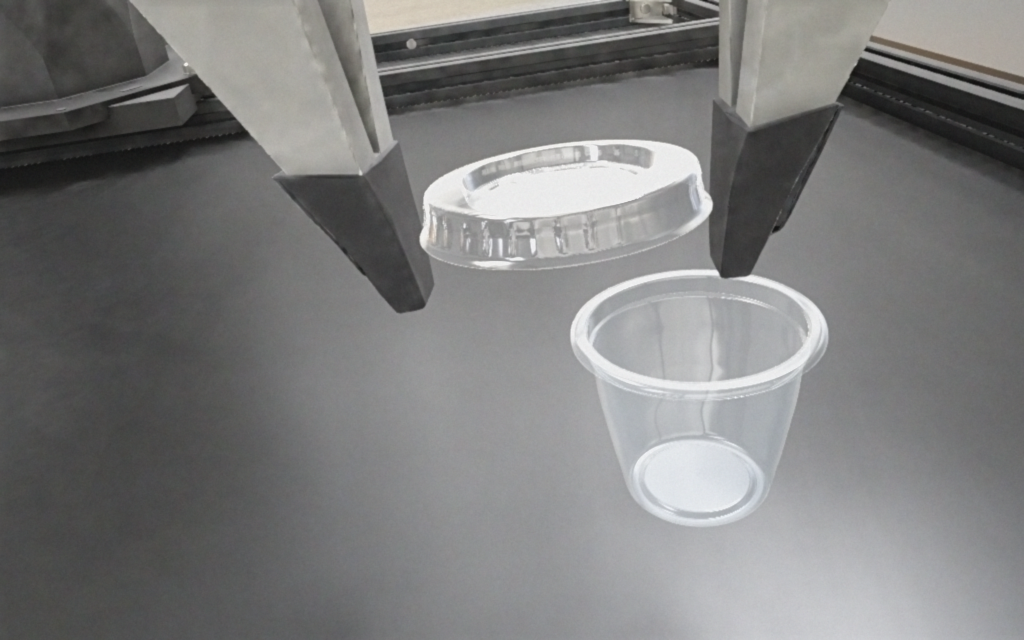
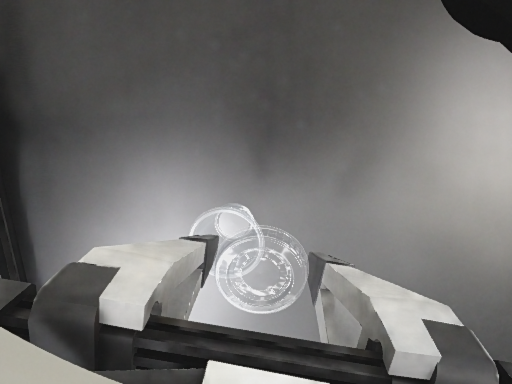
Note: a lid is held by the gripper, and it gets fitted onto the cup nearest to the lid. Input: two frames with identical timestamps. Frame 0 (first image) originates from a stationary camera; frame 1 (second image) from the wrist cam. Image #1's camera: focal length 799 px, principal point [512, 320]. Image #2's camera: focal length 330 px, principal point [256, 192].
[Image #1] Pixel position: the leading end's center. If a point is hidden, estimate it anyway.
[563, 216]

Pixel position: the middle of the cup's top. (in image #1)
[694, 321]

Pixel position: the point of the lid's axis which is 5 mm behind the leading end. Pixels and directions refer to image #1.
[560, 186]

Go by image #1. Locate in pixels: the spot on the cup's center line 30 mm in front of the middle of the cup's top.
[692, 154]

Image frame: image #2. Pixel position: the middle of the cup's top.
[225, 244]

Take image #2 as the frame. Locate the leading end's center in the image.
[260, 268]

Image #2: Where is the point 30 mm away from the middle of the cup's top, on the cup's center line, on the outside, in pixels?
[215, 271]

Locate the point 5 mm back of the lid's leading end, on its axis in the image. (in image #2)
[260, 274]

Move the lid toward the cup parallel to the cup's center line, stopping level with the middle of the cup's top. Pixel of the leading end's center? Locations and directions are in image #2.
[262, 249]

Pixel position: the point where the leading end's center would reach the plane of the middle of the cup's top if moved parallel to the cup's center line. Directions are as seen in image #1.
[574, 334]

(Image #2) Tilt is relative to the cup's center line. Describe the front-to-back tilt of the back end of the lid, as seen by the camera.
Leaning away from the camera

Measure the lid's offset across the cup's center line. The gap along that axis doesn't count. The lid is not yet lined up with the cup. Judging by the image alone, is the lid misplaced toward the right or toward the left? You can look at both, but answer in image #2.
Toward the right

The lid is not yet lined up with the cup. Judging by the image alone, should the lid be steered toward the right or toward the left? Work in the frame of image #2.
Toward the left
